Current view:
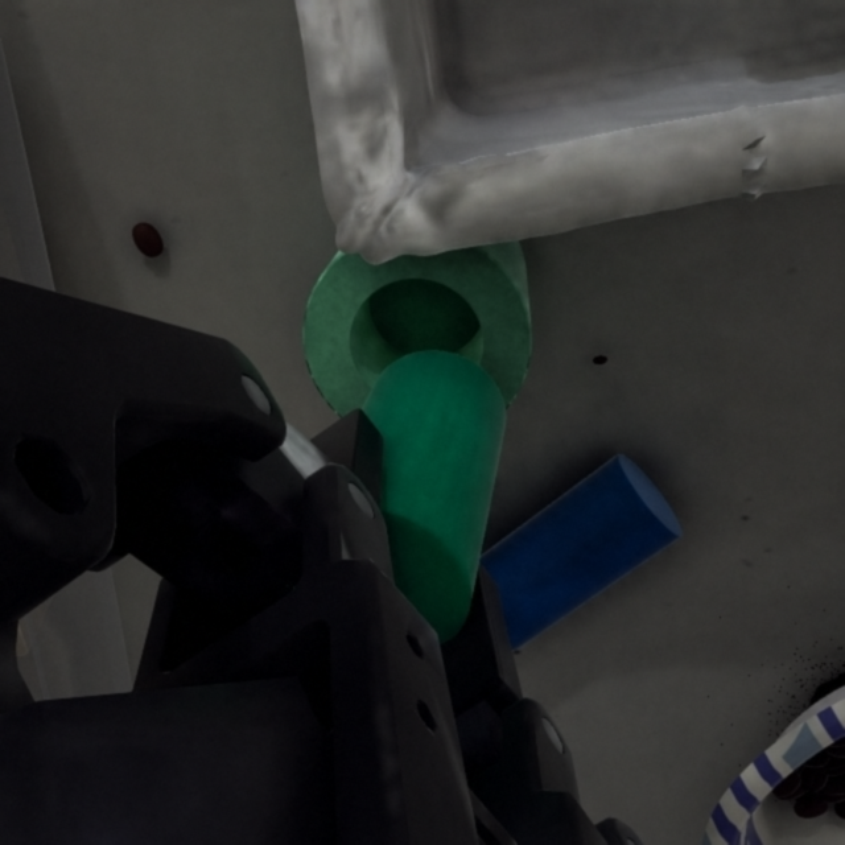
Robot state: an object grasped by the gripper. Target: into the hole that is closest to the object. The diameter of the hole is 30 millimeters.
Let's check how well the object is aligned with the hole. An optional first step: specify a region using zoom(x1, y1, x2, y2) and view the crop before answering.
zoom(240, 80, 730, 570)
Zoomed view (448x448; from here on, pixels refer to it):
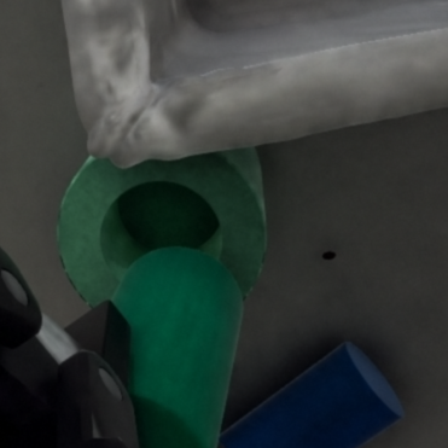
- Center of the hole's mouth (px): [160, 240]
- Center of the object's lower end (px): [180, 304]
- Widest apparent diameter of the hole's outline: 123 px
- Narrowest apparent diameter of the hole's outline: 115 px
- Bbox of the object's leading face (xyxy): [118, 245, 243, 359]
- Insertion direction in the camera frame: [0.08, -0.40, 0.91]
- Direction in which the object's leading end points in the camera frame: [0.16, -0.45, 0.88]
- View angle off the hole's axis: 19 deg
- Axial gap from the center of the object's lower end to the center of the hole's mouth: 19.1 mm
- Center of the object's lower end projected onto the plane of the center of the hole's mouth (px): [185, 274]
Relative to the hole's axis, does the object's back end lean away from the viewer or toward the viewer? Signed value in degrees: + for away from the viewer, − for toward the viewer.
5
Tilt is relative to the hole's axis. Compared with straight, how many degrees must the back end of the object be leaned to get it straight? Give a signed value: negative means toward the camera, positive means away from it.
-5°
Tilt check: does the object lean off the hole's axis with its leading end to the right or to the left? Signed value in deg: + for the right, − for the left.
4
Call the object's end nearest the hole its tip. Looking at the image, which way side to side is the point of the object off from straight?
Right
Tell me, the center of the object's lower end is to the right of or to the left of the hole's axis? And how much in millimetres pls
7.6 mm right
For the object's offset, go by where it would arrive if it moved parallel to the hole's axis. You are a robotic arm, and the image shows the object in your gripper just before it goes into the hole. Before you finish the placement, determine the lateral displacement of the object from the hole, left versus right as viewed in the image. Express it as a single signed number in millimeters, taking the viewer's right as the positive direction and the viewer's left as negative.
+7.6 mm
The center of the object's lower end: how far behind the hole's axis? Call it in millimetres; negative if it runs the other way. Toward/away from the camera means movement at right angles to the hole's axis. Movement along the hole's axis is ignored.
7.2
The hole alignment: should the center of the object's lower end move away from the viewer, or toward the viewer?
Toward
